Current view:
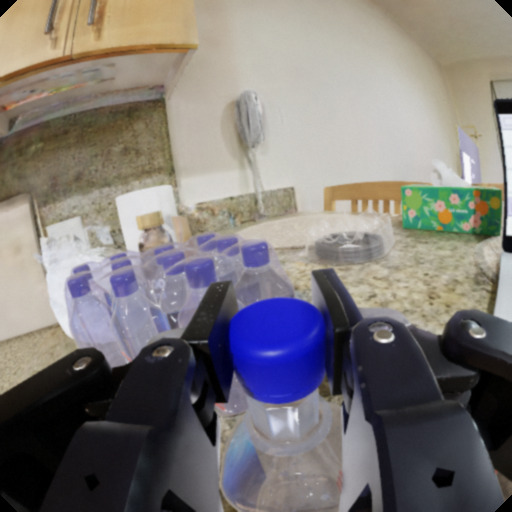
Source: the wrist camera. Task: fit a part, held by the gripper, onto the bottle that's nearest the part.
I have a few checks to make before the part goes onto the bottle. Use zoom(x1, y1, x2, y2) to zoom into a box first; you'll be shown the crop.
zoom(190, 290, 360, 460)
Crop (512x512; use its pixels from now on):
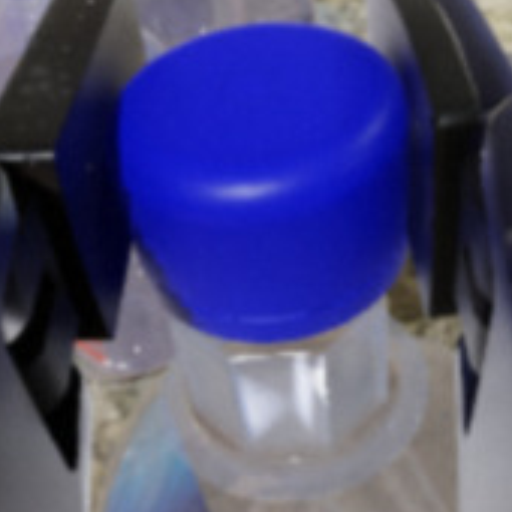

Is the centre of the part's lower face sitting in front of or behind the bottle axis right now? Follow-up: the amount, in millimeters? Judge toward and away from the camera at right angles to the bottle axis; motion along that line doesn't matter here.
5 mm behind

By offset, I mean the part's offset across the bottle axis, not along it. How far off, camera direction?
5 mm too far from the camera.

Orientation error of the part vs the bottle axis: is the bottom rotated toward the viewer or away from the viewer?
away

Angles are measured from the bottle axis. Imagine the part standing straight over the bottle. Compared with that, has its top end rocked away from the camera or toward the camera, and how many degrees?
Toward the camera, 3 degrees.

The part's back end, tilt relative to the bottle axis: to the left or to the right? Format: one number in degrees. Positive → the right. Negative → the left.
-1

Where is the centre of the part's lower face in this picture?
[275, 237]

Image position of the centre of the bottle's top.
[277, 286]

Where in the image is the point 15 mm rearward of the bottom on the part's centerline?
[258, 132]

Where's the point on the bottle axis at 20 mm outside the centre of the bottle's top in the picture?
[255, 138]

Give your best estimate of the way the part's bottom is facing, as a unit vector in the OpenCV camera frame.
[0.17, 0.93, 0.33]

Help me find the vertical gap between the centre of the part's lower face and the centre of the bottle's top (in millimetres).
3

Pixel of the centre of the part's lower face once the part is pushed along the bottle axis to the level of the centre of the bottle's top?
[277, 254]

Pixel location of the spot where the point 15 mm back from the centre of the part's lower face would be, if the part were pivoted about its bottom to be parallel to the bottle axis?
[260, 127]

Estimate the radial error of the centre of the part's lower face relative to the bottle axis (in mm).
5
